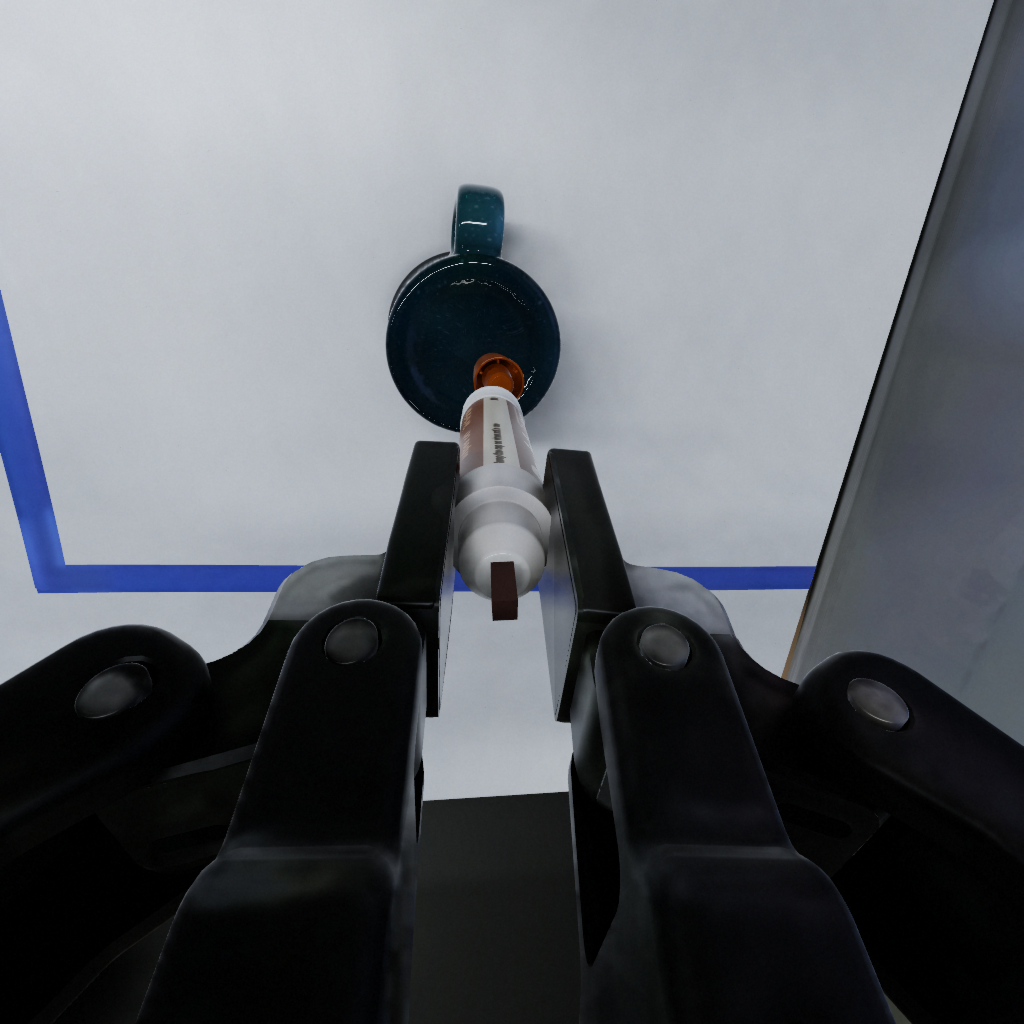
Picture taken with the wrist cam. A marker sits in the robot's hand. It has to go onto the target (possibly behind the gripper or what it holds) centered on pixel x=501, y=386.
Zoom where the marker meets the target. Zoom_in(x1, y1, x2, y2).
zoom_in(420, 360, 530, 470)
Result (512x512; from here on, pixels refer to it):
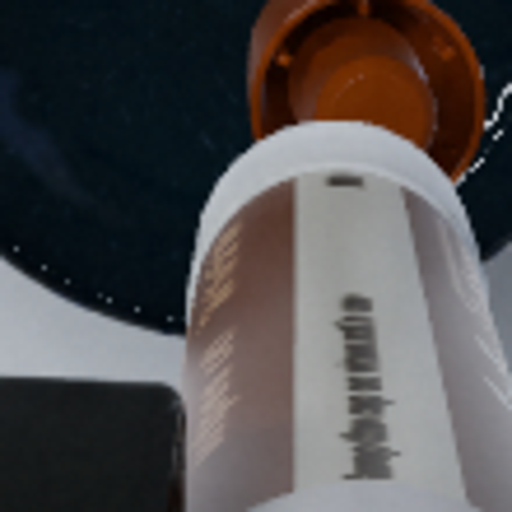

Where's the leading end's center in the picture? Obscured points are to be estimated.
(334, 259)

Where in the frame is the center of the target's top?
(377, 121)

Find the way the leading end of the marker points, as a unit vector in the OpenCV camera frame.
[-0.05, -0.36, 0.93]

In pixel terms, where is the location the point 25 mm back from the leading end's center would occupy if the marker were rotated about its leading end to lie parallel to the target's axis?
(383, 363)

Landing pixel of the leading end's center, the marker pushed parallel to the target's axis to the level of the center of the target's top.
(295, 174)

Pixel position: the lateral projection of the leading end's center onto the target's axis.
(429, 199)

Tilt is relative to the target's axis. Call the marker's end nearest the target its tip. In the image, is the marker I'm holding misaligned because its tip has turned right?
Yes

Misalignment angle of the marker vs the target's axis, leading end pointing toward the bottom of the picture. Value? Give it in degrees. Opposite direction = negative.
2

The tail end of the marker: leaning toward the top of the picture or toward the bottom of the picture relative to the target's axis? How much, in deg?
Up, 2 deg

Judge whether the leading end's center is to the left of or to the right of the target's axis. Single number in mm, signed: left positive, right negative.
6.2

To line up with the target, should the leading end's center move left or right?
Right

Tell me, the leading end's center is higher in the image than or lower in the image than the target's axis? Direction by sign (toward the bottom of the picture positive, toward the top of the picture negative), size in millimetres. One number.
3.7

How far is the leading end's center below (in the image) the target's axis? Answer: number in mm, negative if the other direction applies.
3.7
